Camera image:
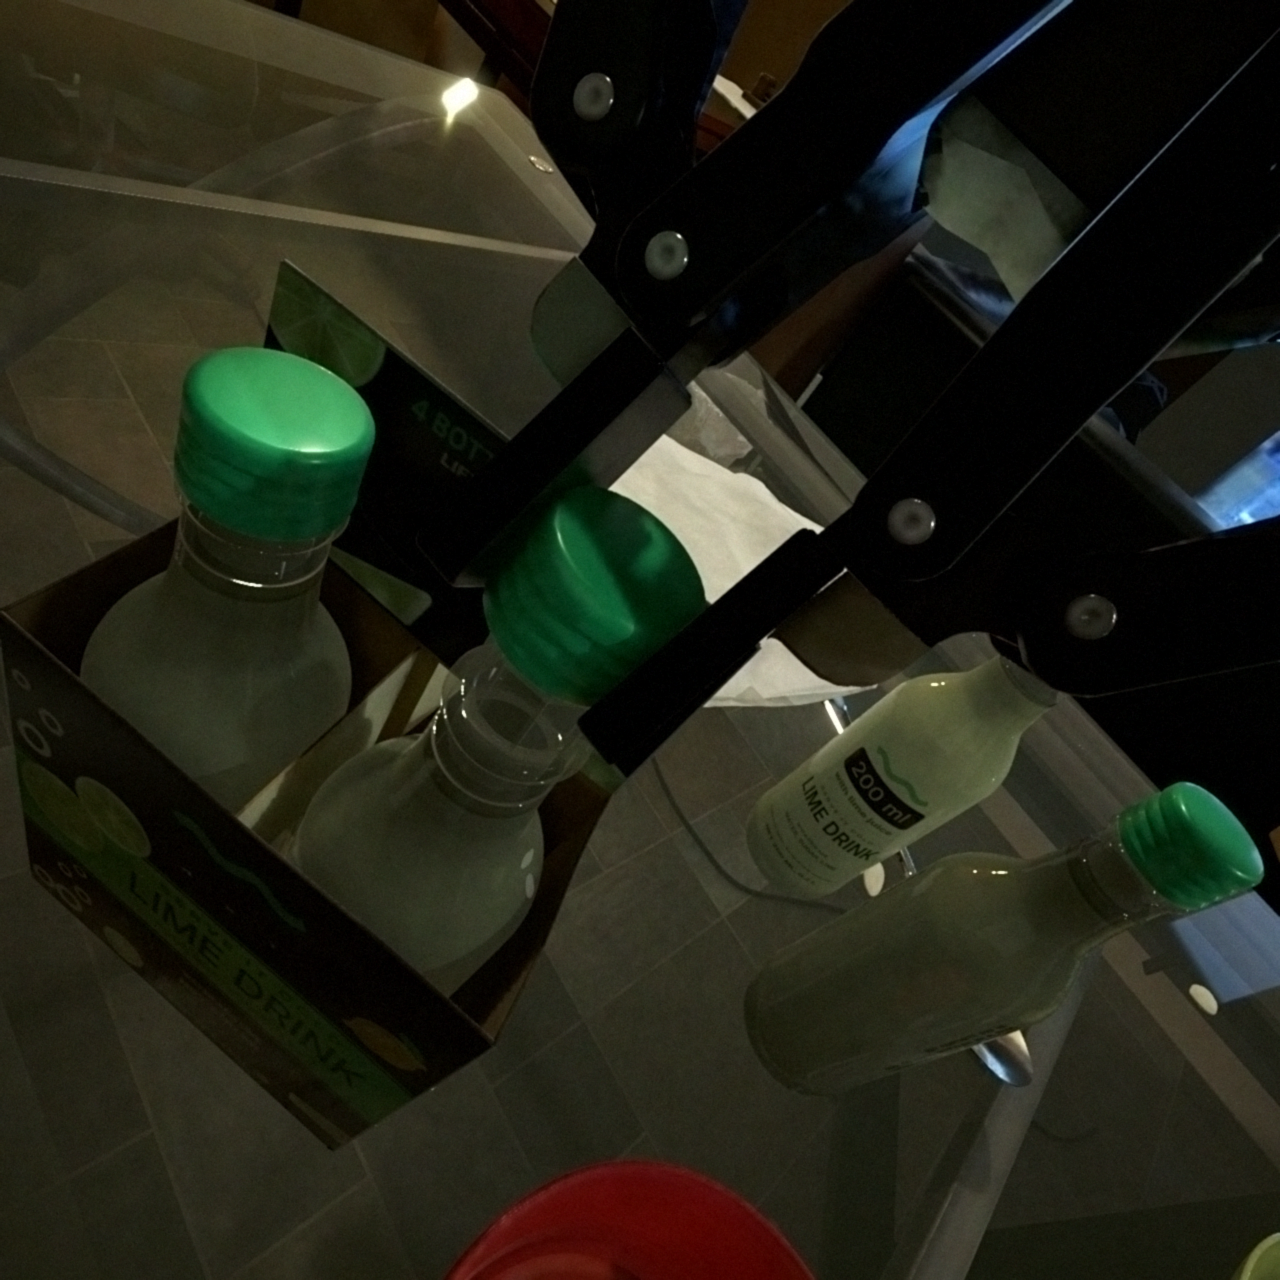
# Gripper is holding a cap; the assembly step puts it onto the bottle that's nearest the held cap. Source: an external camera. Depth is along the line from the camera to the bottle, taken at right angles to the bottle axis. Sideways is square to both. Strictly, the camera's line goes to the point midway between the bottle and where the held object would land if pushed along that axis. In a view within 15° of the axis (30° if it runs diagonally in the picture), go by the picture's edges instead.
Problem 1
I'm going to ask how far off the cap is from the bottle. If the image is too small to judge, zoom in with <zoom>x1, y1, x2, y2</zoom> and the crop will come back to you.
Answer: <zoom>400, 460, 700, 760</zoom>
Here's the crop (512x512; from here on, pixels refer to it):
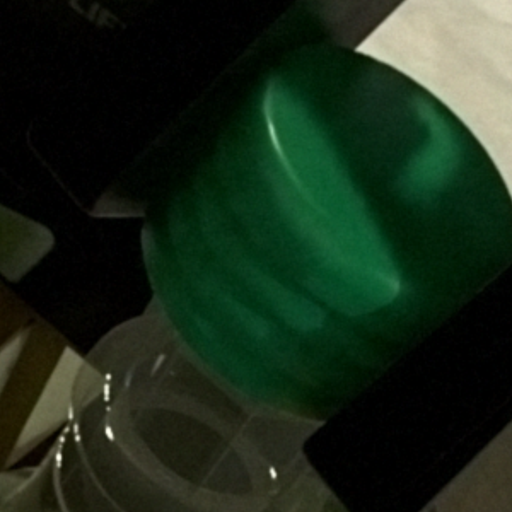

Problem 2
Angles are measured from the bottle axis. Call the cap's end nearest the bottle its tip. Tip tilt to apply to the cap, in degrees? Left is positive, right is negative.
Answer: -7°

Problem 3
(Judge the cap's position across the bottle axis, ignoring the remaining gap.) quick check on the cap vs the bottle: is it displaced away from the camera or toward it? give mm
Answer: toward the camera, 0.6 mm

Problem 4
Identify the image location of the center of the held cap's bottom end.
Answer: (280, 291)

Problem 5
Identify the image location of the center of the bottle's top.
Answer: (278, 326)

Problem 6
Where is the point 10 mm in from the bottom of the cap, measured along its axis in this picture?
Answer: (347, 218)

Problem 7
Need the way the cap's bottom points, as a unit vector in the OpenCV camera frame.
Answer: [-0.58, 0.56, 0.60]

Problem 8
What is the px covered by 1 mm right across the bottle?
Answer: 11.9

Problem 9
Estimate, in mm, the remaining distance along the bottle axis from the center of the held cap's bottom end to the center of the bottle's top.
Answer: 4.1 mm

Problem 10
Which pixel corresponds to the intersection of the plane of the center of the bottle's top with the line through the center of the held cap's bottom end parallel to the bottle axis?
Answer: (260, 320)

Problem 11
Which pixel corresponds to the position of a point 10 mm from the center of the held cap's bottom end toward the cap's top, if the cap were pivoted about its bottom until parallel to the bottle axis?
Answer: (333, 212)
